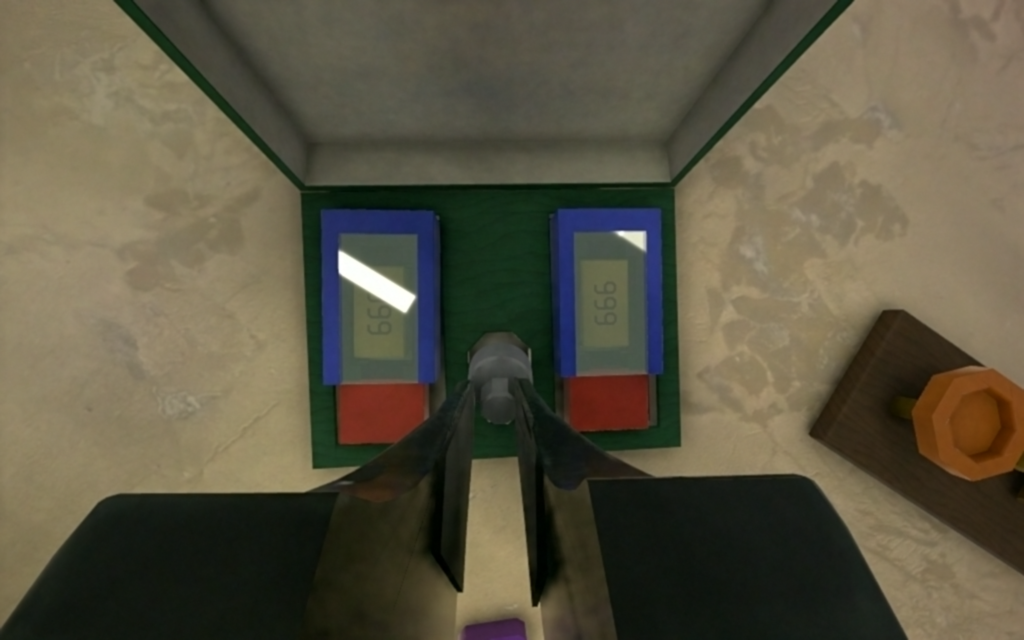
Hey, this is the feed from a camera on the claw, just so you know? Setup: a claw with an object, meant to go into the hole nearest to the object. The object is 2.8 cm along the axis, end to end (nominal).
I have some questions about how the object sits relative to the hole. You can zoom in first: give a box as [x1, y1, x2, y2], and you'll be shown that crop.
[430, 300, 570, 440]
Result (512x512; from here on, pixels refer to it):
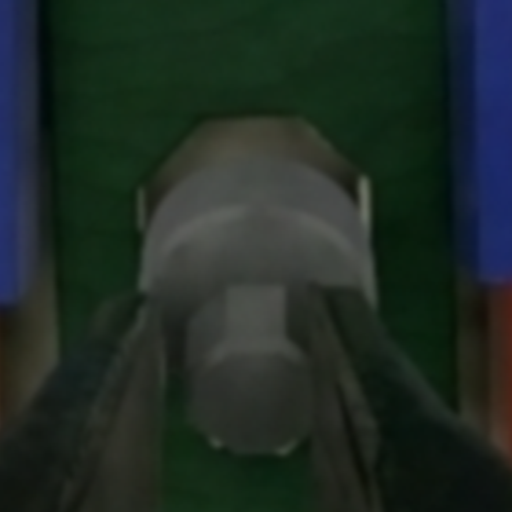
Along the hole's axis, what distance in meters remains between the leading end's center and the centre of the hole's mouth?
Unclear when looking along the axis: about 0.0010 to 0.0190 m. A look from the side would settle it.
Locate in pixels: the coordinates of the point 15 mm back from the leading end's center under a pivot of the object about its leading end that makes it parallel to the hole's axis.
(263, 271)
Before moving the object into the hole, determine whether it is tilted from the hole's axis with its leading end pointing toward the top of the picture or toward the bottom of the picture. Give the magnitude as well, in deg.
24° up
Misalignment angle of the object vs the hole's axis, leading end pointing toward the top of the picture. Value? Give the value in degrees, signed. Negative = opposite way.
24
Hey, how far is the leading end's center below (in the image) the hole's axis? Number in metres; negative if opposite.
0.0002
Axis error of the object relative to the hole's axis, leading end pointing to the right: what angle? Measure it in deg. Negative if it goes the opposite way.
3
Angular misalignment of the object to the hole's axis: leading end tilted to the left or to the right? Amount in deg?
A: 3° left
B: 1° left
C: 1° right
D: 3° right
D
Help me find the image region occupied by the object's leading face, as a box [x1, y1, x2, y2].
[145, 152, 368, 343]
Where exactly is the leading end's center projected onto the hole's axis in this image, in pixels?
(260, 249)
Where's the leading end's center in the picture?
(257, 251)
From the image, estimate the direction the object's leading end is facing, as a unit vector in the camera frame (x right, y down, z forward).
[-0.02, -0.42, 0.91]
